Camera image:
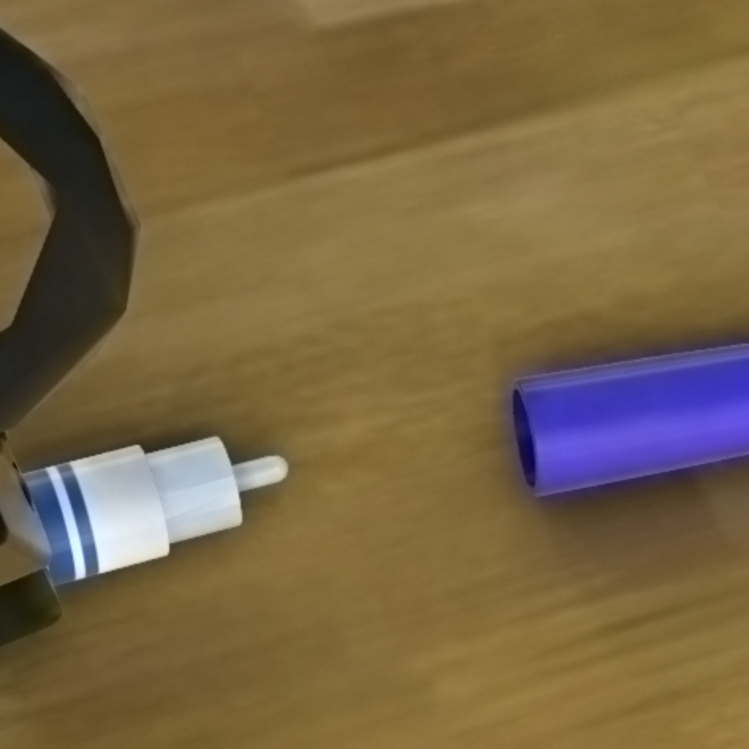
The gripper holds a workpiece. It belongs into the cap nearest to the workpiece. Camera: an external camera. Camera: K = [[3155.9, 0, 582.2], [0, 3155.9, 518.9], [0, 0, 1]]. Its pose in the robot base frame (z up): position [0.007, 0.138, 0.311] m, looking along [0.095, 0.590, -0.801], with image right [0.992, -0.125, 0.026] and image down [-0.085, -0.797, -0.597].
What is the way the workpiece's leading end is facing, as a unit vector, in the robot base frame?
[0.97, 0.24, -0.03]
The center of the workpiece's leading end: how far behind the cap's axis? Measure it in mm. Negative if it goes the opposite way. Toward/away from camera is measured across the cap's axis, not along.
-2.3
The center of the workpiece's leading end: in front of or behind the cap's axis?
In front
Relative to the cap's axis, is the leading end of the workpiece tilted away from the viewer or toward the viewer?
Away
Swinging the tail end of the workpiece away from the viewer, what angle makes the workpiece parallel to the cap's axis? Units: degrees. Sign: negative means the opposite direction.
6
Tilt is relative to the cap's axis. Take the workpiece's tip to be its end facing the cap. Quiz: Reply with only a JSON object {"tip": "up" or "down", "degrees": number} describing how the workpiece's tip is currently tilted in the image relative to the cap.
{"tip": "up", "degrees": 5}
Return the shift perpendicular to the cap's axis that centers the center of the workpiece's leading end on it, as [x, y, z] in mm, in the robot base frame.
[0.0, 0.0, -2.9]
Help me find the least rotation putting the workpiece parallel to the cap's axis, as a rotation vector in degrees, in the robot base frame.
[0, -2, -7]
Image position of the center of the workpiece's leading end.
[287, 465]
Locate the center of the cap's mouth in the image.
[524, 437]
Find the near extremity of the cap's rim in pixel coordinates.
[532, 436]
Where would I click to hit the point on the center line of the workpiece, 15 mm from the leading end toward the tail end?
[171, 496]
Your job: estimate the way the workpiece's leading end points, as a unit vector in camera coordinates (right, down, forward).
[0.93, -0.26, 0.26]
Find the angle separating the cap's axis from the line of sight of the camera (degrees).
81
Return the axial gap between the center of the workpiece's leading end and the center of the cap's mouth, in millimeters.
30.2
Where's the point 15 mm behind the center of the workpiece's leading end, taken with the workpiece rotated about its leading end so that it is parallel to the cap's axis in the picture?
[167, 486]
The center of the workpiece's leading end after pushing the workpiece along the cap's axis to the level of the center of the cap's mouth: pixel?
[524, 423]
